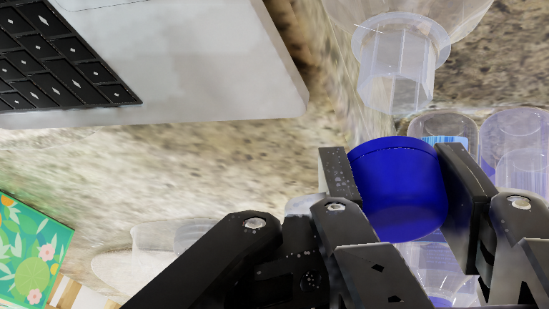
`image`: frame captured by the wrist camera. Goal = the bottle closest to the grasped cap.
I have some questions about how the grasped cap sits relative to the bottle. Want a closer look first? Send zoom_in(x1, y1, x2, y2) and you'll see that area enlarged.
zoom_in(269, 0, 549, 280)
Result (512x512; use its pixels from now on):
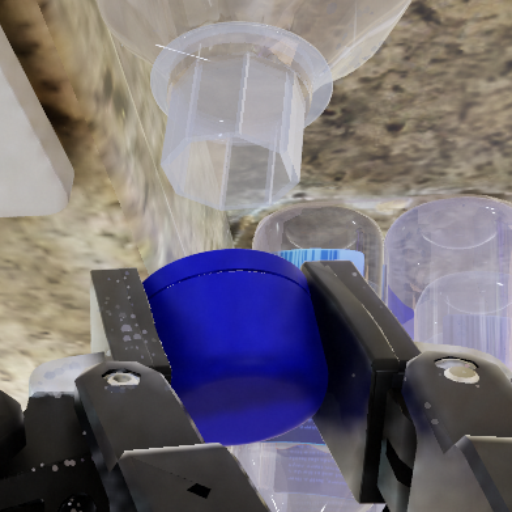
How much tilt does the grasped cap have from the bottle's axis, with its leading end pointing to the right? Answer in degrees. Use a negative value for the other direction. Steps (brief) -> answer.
Leading end at (217, 301)
20 mm back along its center line: (236, 408)
If it were straight, that would be at (204, 413)
The difference has a component of 30.5 px to the right
At about 6.61 px/mm, that's 30.5 / 6.61 = 4.6 mm
Its rear end leans asin(4.6 / 20) = 13° that way, so its leading end points to the left
Final answer: -13
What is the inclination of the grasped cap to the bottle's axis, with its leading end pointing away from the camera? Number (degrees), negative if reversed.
6
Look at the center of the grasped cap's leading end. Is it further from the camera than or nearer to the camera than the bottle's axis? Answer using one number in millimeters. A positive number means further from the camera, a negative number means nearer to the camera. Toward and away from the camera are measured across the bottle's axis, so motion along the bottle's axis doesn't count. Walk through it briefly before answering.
Leading end at (217, 301), bottle at (229, 173)
Gap along the axis ≈ 24.4 mm
Pushed straight on, it lands at (231, 180)
Its miss has a component of 6.4 px further from the camera
Scale that way ≈ 3.33 px/mm
Offset = 6.4 / 3.33 = 1.9 mm
Final answer: 1.9
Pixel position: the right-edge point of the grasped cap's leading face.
(307, 294)
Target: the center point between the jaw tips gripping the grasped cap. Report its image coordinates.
(214, 324)
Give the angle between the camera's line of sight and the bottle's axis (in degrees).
55°
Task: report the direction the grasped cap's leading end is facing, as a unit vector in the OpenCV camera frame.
[-0.02, -0.81, 0.58]
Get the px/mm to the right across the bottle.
5.8
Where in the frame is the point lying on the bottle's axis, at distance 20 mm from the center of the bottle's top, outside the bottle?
(217, 272)
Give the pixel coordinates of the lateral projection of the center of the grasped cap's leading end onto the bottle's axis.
(214, 295)
